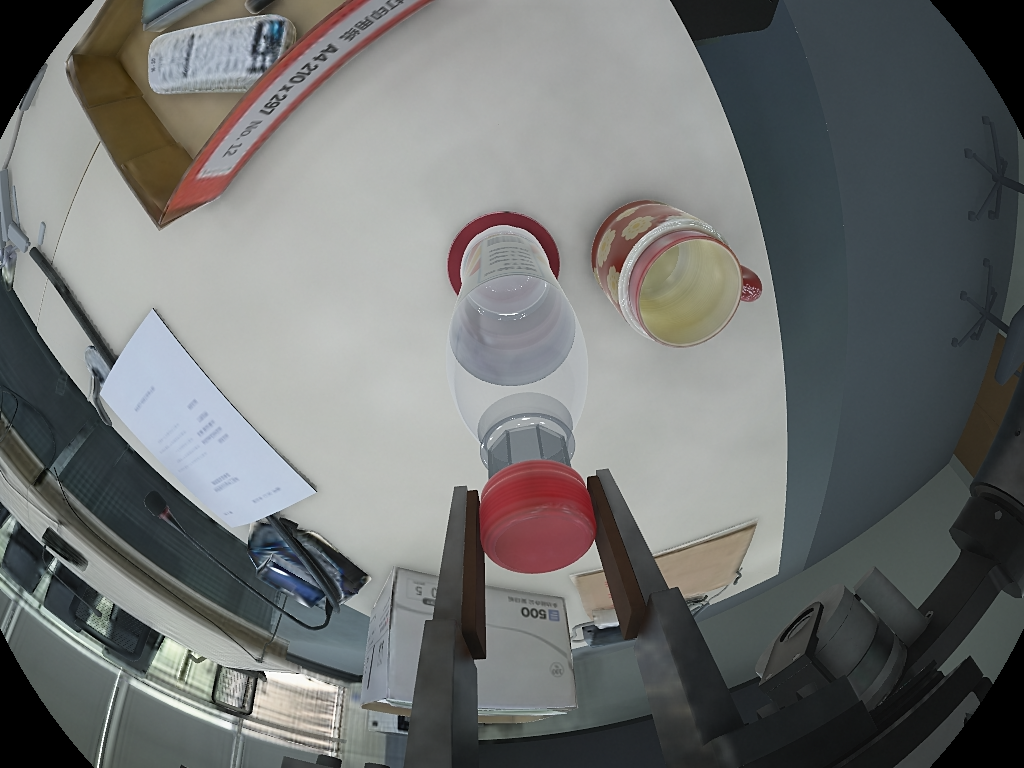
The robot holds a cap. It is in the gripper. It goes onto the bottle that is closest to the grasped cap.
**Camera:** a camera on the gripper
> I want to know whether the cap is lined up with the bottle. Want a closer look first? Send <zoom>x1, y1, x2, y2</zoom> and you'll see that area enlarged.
<zoom>460, 410, 630, 580</zoom>
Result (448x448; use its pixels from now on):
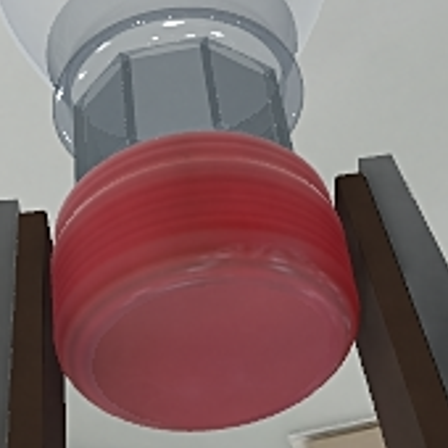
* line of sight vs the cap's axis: 46.1 degrees
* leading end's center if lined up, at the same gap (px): x=195, y=230
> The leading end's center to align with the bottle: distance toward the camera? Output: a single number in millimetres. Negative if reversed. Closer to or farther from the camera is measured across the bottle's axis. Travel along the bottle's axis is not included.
0.6
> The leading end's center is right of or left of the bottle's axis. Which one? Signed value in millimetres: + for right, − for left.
-0.1
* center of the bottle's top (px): x=191, y=202
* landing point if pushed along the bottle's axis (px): x=191, y=205
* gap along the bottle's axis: 4.3 mm
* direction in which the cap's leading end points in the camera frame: [-0.06, -0.48, 0.87]
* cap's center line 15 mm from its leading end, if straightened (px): x=208, y=344
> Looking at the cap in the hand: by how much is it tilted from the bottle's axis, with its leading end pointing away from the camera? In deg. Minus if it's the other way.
6.0
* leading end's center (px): x=194, y=234
